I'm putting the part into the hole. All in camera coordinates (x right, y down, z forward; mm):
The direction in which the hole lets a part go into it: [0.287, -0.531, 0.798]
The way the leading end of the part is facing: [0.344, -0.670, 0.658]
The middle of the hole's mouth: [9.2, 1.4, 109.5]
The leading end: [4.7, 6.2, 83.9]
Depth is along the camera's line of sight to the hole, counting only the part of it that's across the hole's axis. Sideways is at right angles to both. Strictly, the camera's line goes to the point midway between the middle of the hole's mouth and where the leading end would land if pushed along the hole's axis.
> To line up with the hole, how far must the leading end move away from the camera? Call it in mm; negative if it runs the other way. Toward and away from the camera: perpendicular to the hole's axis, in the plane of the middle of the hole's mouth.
11

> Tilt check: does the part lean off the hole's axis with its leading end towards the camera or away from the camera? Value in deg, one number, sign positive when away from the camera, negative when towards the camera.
-12

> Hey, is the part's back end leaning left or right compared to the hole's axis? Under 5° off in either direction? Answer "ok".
ok
